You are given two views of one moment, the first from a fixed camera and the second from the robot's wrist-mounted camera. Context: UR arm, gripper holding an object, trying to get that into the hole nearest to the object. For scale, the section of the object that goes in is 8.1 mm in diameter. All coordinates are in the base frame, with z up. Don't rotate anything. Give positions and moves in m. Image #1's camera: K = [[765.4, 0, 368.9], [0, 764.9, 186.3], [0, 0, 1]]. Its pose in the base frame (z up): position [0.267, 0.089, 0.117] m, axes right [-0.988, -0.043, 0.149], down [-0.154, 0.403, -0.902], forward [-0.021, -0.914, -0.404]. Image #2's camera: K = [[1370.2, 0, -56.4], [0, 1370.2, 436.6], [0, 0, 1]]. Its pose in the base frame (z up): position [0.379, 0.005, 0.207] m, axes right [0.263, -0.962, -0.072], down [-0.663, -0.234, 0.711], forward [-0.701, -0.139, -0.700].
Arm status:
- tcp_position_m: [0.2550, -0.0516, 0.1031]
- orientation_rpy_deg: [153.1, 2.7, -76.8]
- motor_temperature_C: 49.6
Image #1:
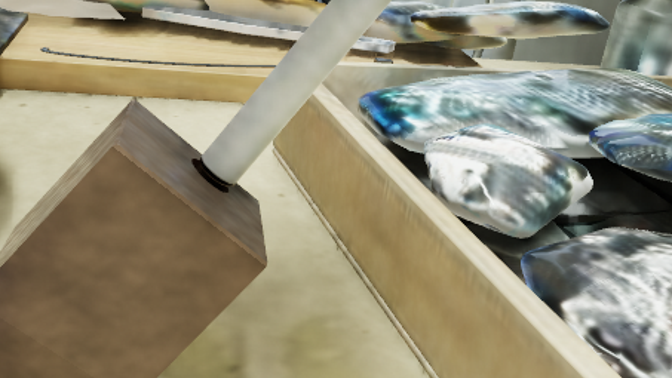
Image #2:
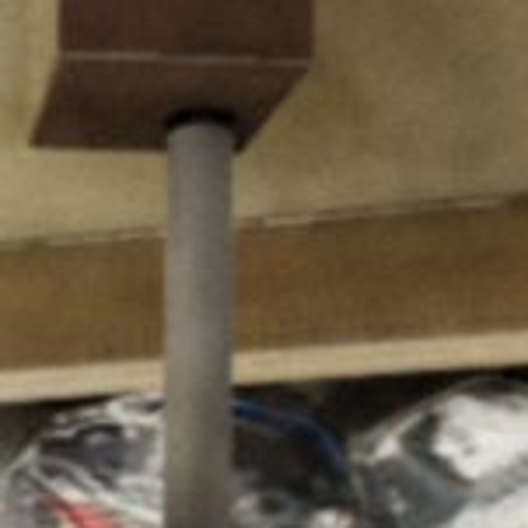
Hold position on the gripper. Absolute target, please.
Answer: [0.2550, -0.0516, 0.1031]

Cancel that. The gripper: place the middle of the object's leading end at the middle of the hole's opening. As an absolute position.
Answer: [0.2558, -0.0513, 0.1027]
